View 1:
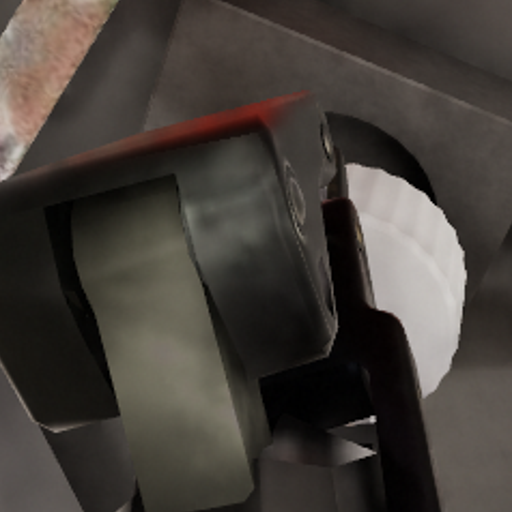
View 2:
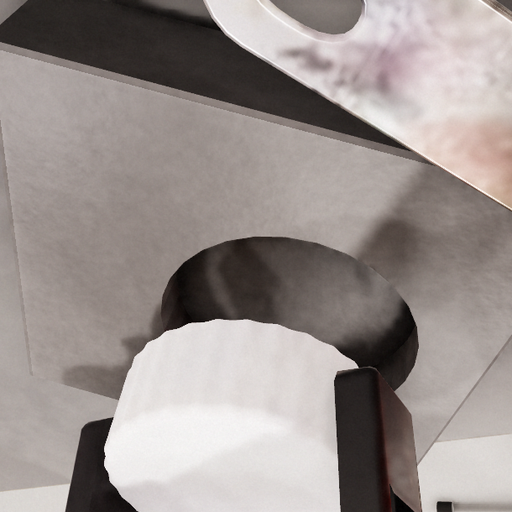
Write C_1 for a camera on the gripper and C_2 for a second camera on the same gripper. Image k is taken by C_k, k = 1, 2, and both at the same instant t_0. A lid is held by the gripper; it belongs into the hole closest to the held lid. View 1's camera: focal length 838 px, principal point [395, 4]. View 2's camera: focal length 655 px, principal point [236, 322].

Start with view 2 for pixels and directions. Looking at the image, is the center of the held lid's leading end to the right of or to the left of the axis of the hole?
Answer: Left
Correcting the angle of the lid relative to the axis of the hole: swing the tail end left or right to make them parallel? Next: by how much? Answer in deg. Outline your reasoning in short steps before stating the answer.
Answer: Leading end at [251, 407]
10 mm back along its center line: [244, 449]
If it were straight, that would be at [241, 449]
The difference has a component of 3.0 px right
At about 5.24 px/mm, that's 3.0 / 5.24 = 0.6 mm
Its tail end leans asin(0.6 / 10) = 3° that way, so its leading end points left
So: 3° left
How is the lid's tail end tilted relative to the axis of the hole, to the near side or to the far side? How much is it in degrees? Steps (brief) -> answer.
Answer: If it were straight, the lid would be seen about 55° from end-on
It's seen about 54° from end-on
Its tail end leans 55 - 54 = 1° to the near side, so its leading end points to the far side
So: 1° to the near side
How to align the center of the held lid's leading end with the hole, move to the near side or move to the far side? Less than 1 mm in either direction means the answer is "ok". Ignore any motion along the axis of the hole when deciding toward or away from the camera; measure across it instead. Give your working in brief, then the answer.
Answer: View 2: leading end at [251, 407], hole at [284, 338]
View 1: leading end at [349, 269], hole at [325, 213]
Let g be the gap along the axis, d the offset away from view 2's camera, and s the offset to the right in view 2
s ≈ -3.2 mm
In view 2 it looks 15.0 mm out along the axis: 0.75 g + 0.66 d + 0.01 s = 15.0
In view 1 it looks 9.2 mm across the axis (right is positive): 1.0 d - 0.02 s = 9.2
Solving: g = 12.0 mm, d = 9.1 mm
So: Near side
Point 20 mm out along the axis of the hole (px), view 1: [305, 265]
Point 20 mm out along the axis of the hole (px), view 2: [266, 418]
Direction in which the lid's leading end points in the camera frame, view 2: [0.16, -0.72, 0.68]
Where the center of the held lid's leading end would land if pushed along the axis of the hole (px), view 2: [263, 362]
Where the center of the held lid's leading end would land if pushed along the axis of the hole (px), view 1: [358, 237]
